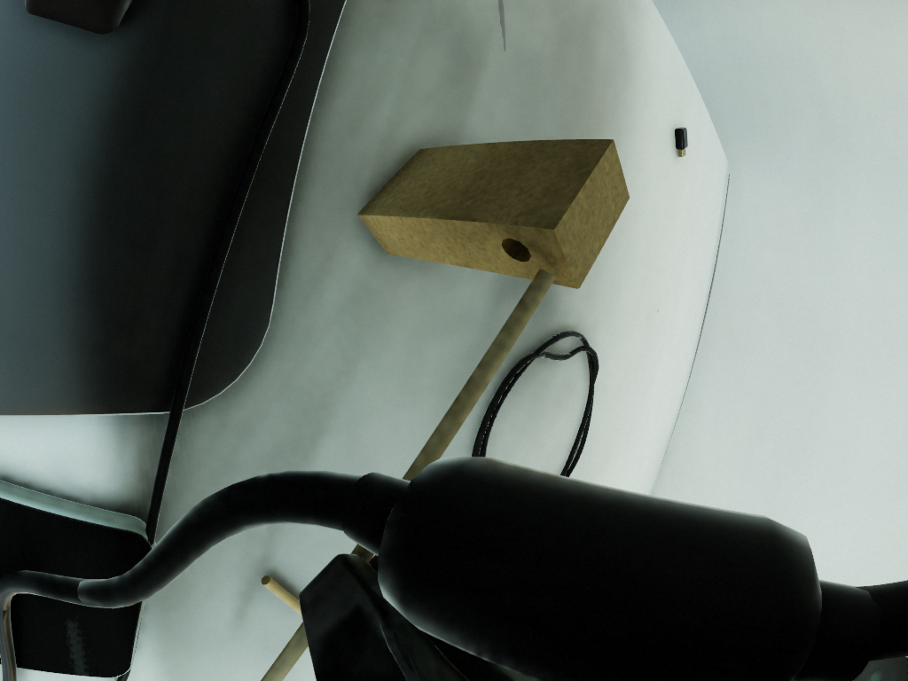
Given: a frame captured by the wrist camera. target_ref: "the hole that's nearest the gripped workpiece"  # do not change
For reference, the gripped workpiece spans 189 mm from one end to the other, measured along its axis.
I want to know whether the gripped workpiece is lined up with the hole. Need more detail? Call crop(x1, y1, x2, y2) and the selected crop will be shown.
crop(490, 200, 680, 390)
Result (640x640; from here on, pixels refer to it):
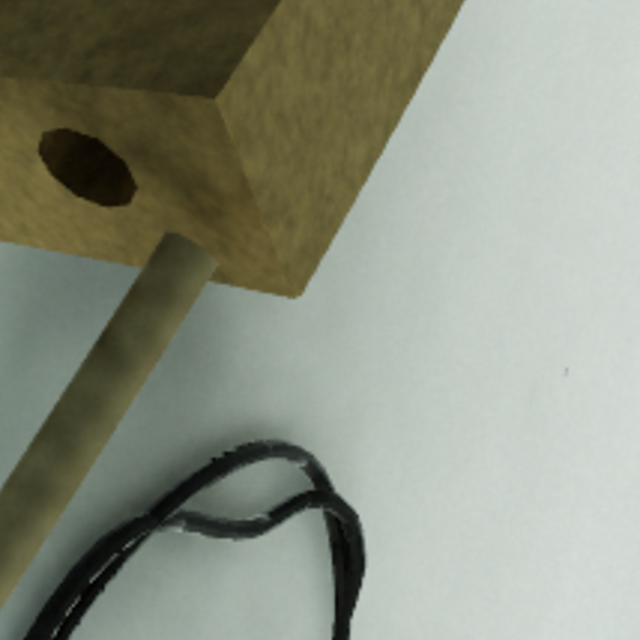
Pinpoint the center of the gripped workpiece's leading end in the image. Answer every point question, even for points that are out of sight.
(191, 249)
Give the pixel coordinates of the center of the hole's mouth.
(86, 168)
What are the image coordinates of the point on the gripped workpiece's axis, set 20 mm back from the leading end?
(36, 494)
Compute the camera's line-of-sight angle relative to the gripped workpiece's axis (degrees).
74.0 deg
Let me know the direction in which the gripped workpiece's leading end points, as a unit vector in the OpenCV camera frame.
[0.55, -0.84, 0.04]
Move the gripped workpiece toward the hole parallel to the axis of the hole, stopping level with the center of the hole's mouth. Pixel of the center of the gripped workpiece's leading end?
(214, 213)
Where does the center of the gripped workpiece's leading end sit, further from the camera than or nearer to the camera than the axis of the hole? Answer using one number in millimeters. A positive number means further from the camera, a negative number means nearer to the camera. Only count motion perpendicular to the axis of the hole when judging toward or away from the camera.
-4.5
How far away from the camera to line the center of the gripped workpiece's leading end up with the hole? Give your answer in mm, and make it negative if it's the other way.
+4.5
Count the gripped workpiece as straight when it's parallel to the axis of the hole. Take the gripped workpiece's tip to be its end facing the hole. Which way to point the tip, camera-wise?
Away from the camera.
